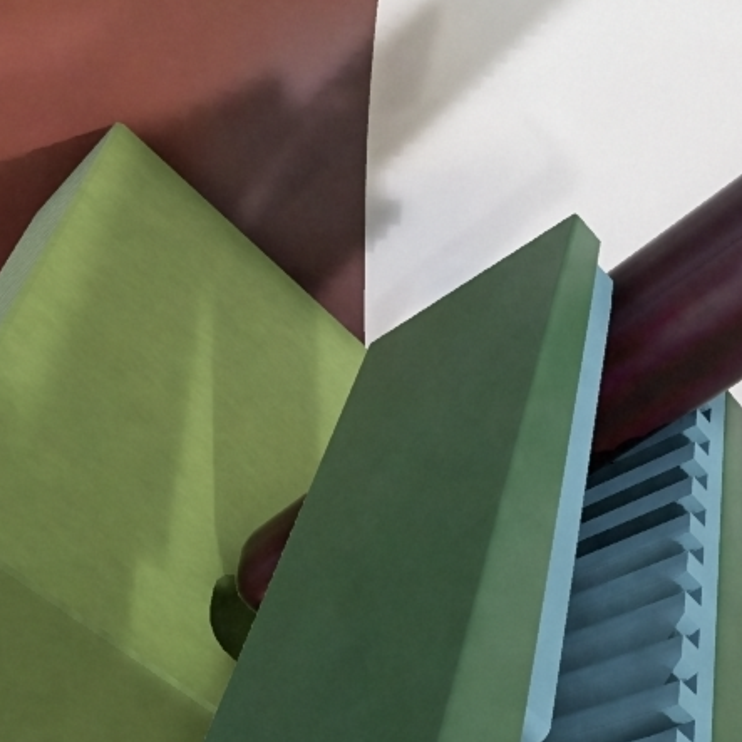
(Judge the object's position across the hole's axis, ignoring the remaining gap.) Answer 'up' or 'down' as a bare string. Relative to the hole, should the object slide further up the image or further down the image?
down
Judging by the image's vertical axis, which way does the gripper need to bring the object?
Down
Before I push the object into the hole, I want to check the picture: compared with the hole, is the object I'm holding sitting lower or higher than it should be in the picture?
higher
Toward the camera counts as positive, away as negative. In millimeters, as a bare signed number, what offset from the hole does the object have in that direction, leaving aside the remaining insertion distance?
-3.6
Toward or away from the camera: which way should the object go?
Toward the camera
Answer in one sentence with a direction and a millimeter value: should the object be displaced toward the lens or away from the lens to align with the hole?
It should be displaced 3.6 mm toward the lens.
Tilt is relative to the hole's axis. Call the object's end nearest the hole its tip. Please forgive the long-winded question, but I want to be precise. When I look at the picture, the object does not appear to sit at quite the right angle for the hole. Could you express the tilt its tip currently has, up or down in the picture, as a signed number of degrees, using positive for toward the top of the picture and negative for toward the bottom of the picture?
+2°
